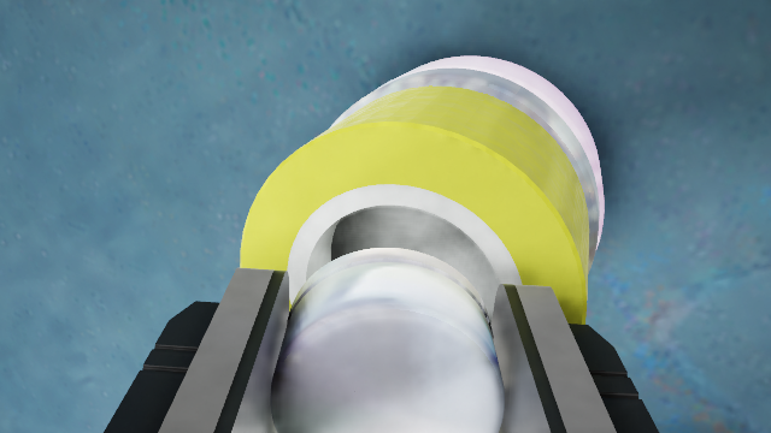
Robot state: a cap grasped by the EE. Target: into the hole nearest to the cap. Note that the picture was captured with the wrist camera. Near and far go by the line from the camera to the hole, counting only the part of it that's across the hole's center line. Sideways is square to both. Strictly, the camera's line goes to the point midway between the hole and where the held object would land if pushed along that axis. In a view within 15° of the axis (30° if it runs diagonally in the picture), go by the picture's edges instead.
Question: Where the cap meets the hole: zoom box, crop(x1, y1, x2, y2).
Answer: crop(180, 53, 560, 433)
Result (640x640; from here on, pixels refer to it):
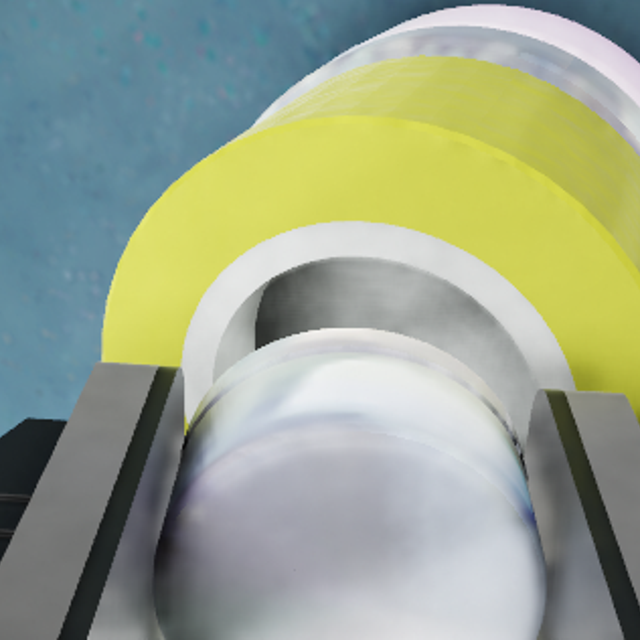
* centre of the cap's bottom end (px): [352, 471]
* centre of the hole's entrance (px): [371, 412]
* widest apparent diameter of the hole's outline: 341 px
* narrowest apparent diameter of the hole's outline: 285 px
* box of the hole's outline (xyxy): [213, 256, 543, 555]
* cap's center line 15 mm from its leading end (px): [349, 570]
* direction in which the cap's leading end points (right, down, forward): [0.02, -0.36, 0.93]
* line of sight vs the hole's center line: 32°
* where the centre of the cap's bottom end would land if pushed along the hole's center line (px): [368, 440]
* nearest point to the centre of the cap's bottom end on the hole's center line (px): [354, 442]
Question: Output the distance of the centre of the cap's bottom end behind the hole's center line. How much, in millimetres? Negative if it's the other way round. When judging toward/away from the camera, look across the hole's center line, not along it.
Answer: 2.8
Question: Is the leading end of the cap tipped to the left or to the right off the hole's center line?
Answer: left
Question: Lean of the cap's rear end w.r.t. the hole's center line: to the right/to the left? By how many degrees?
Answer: right, 14°
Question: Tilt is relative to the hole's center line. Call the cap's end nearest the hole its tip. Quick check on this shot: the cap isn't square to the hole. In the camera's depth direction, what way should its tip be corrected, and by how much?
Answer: Toward the camera, 7°
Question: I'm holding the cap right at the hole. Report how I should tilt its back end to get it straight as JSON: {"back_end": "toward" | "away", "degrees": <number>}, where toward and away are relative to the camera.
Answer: {"back_end": "away", "degrees": 7}
